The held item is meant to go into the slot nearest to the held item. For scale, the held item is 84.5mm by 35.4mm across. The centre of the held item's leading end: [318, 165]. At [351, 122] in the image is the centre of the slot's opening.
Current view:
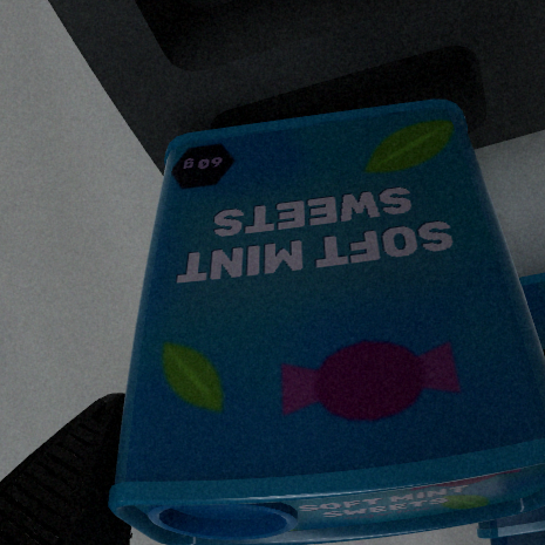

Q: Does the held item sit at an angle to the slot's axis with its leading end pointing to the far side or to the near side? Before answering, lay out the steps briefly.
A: If it were straight, the held item would be seen about 45° from end-on
It's seen about 41° from end-on
Its back end leans 45 - 41 = 4° to the near side, so its leading end points to the far side
So: far side

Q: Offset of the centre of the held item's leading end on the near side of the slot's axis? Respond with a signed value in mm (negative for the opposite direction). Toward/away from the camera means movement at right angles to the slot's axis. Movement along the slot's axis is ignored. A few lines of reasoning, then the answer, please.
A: Leading end at [318, 165], slot at [351, 122]
Gap along the axis ≈ 20.7 mm
Pushed straight in, it lands at [314, 117]
Its miss has a component of 9.5 px to the near side
Scale that way ≈ 2.43 px/mm
Offset = 9.5 / 2.43 = 3.9 mm
So: 3.9

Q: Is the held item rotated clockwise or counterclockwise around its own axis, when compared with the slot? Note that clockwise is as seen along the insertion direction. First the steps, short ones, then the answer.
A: Across its leading end, its midline runs from [176, 183] to [464, 144]
Matched to the slot, that would run from [185, 201] to [462, 125]
So it's rolled about 10° clockwise
So: clockwise

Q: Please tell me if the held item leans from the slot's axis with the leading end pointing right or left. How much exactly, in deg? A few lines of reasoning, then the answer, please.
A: Leading end at [318, 165]
50 mm back along its center line: [328, 309]
If it were straight, that would be at [333, 316]
The difference has a component of 3.0 px left
At about 4.36 px/mm, that's 3.0 / 4.36 = 0.7 mm
Its back end leans asin(0.7 / 50) = 1° that way, so its leading end points right
So: right, 1°

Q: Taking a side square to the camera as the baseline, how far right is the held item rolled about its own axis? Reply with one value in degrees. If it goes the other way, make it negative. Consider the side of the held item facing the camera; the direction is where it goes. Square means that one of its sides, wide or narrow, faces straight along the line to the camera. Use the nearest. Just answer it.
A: -5
